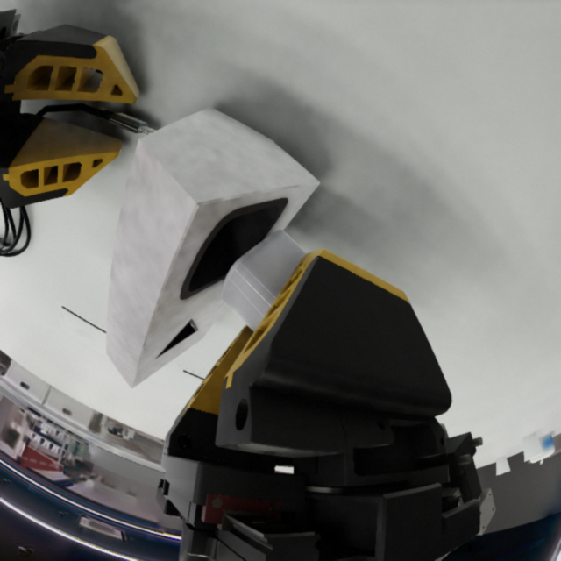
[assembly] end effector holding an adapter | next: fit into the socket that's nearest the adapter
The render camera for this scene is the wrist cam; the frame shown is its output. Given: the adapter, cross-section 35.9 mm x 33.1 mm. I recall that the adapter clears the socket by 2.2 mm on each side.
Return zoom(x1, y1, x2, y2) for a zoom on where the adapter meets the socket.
zoom(150, 140, 330, 320)
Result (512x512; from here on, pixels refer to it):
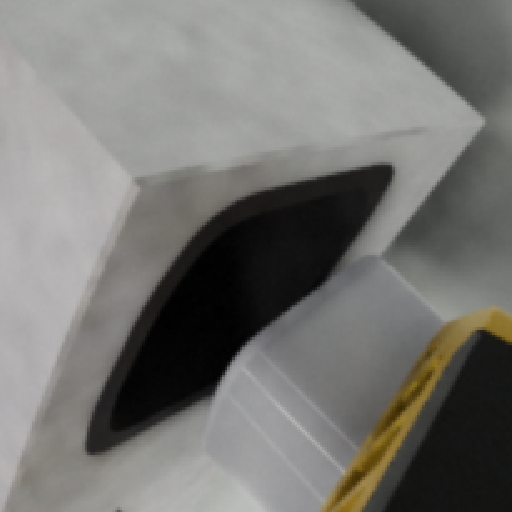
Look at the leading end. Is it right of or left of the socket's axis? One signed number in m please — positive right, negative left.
0.000
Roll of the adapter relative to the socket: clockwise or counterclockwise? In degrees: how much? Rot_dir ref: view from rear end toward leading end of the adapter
counterclockwise, 20°
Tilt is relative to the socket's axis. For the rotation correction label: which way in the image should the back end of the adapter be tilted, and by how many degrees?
Left, 2°
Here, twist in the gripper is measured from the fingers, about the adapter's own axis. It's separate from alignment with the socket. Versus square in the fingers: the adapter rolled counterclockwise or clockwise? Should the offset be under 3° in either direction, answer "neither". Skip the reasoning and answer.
counterclockwise
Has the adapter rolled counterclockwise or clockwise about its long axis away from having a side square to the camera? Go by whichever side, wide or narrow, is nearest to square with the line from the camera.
clockwise
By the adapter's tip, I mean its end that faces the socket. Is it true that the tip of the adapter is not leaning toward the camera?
No
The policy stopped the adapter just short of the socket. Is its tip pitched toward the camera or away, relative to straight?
Its tip is pitched toward the camera.
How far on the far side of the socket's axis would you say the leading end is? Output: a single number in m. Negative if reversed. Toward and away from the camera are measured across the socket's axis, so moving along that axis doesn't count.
+0.016
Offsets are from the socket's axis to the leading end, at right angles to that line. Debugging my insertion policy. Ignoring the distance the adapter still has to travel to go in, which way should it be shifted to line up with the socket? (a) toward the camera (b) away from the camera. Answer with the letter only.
a
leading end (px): (280, 350)
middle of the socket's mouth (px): (238, 310)
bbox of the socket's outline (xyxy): [110, 188, 367, 431]
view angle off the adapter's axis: 78°
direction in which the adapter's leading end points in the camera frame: [-0.70, -0.71, 0.08]
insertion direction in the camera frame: [-0.68, -0.72, 0.11]
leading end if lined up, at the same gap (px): (258, 331)
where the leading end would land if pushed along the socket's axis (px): (263, 332)
